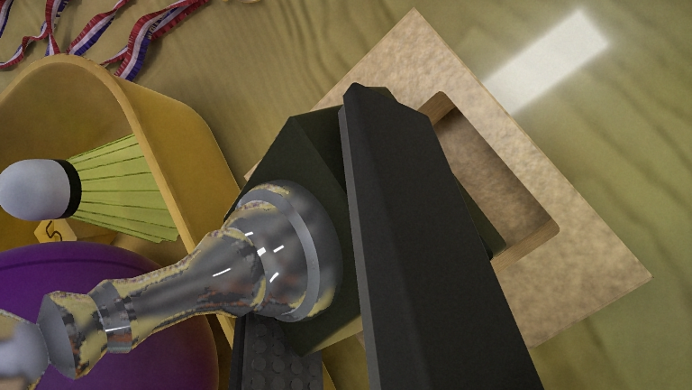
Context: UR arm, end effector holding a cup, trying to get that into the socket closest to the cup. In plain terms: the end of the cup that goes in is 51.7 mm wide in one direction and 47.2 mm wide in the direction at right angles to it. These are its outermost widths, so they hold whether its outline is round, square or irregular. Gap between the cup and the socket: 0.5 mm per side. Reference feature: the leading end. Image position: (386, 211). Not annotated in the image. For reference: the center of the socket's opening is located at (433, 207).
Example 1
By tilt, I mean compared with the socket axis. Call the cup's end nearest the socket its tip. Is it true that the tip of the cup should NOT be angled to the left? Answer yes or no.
no
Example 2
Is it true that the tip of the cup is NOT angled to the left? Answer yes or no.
yes
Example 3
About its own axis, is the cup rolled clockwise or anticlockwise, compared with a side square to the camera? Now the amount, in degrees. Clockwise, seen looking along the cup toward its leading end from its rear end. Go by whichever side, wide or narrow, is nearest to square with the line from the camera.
Anticlockwise, 18°
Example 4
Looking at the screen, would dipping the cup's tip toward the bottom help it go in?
Yes
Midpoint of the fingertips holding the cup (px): (325, 180)
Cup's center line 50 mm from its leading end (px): (236, 268)
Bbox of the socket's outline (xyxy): [327, 88, 562, 322]
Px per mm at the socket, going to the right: 3.3
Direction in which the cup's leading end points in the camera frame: [0.66, -0.19, 0.73]
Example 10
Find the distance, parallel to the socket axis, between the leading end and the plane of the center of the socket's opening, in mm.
Unclear from nearly end-on: probably 6 to 20 mm. A side view would settle it.
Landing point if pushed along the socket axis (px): (399, 207)
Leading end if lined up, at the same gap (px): (423, 212)
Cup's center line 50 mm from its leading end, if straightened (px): (302, 238)
